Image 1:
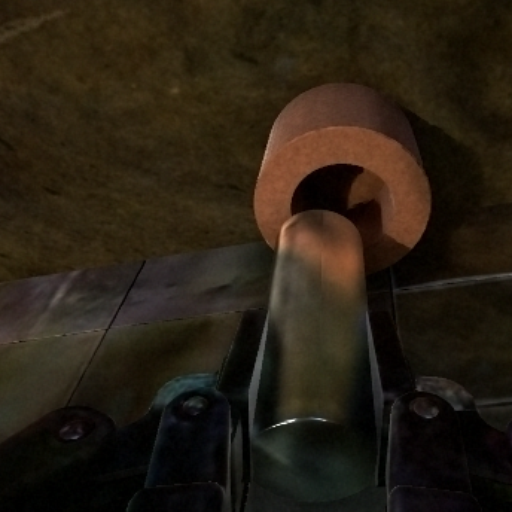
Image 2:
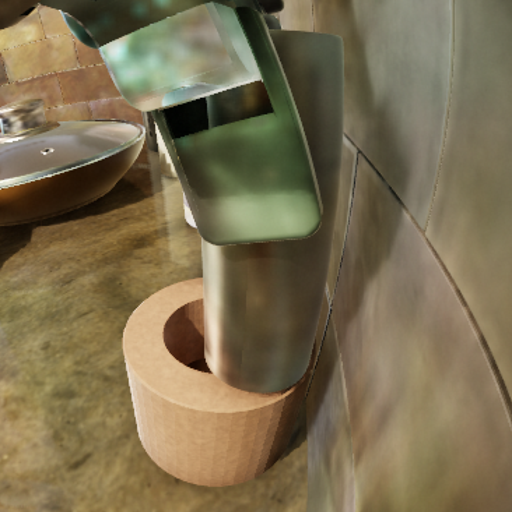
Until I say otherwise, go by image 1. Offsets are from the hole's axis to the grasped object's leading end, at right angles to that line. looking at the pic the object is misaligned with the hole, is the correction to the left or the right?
to the right
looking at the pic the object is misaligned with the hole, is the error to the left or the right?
to the left
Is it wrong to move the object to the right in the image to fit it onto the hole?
No
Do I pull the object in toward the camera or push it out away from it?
Pull it in toward the camera, 12.7 mm.
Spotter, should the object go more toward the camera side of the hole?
Yes
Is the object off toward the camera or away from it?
away
